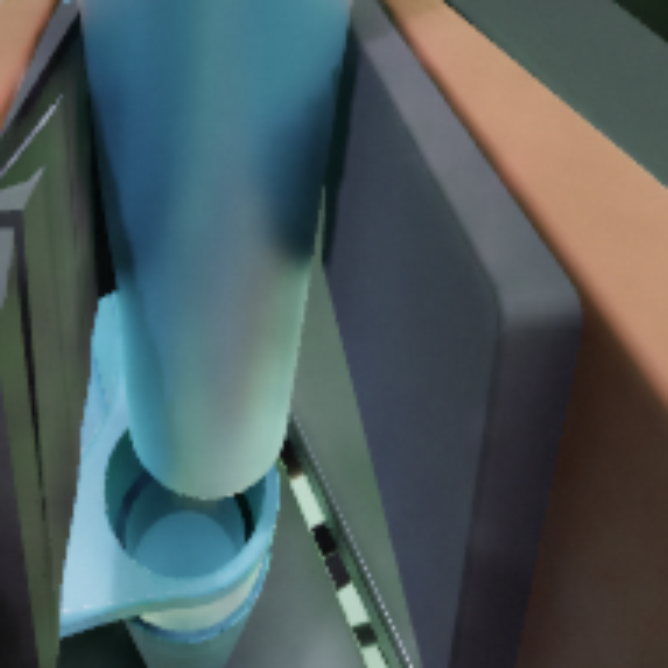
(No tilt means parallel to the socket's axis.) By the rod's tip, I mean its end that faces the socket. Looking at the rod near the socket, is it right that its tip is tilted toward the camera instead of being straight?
Yes
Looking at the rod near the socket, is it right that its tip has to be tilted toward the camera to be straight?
No
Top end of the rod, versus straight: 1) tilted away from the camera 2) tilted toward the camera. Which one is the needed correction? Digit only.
2
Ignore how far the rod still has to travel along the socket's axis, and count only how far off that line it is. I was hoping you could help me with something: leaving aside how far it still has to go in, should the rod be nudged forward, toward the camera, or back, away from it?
forward
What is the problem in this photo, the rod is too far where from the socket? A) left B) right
B
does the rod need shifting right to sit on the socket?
no
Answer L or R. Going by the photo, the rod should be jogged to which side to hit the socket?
L
